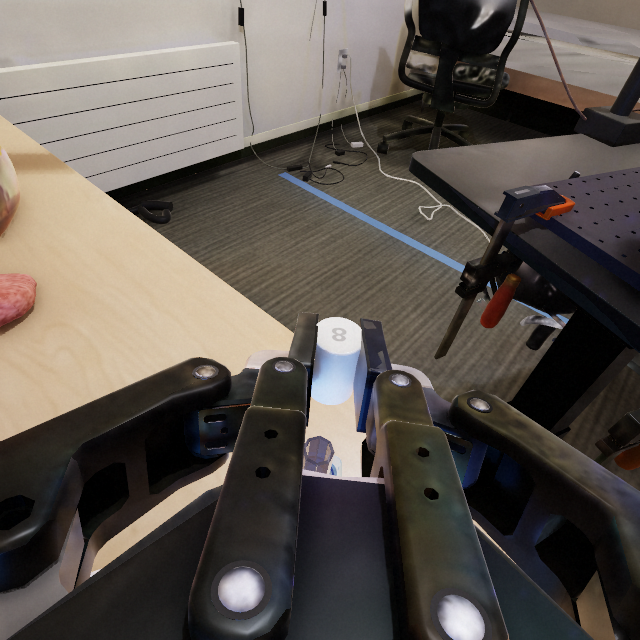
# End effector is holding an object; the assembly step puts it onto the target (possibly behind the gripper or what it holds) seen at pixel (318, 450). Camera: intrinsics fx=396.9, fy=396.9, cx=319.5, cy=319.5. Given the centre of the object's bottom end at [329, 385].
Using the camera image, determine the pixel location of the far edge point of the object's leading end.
[333, 366]
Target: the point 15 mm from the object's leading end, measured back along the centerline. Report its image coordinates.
[334, 359]
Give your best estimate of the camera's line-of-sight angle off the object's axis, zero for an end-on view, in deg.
37°
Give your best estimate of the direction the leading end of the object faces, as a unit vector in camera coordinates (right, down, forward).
[-0.10, 0.71, 0.70]
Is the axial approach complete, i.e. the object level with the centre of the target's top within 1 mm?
No
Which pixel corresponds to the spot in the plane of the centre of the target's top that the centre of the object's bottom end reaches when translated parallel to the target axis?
[321, 430]
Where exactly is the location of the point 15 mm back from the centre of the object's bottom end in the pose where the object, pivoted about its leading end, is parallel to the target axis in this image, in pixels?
[334, 359]
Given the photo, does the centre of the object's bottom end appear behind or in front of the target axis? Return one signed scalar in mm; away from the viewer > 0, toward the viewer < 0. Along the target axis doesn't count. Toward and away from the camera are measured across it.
9
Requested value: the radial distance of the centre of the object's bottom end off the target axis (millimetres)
9 mm
